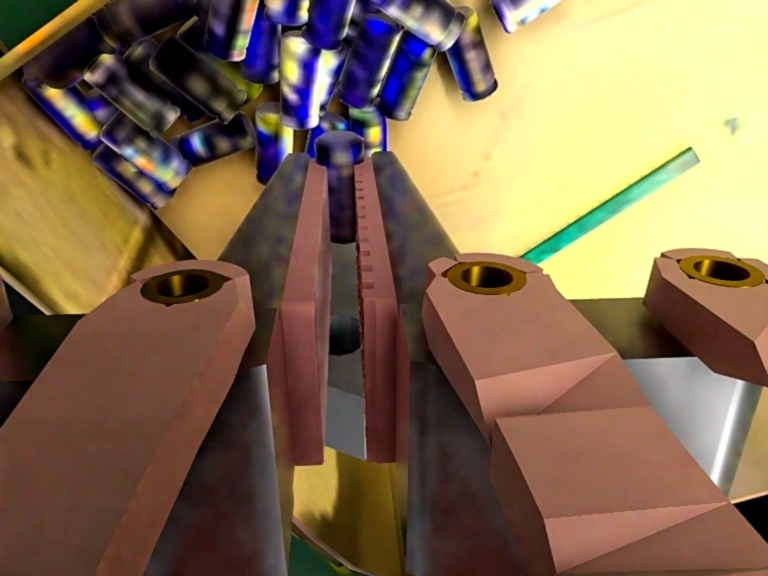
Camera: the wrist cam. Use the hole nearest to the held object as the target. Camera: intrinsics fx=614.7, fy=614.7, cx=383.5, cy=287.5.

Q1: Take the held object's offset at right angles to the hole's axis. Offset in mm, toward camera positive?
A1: 1.6 mm
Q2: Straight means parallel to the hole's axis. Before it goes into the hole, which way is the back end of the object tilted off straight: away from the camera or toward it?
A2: The back end is tilted 10° away from the camera.
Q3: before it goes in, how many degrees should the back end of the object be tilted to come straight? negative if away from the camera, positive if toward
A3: +10°
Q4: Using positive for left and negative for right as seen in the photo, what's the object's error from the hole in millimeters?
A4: -1.9 mm
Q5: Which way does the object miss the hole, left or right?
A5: right
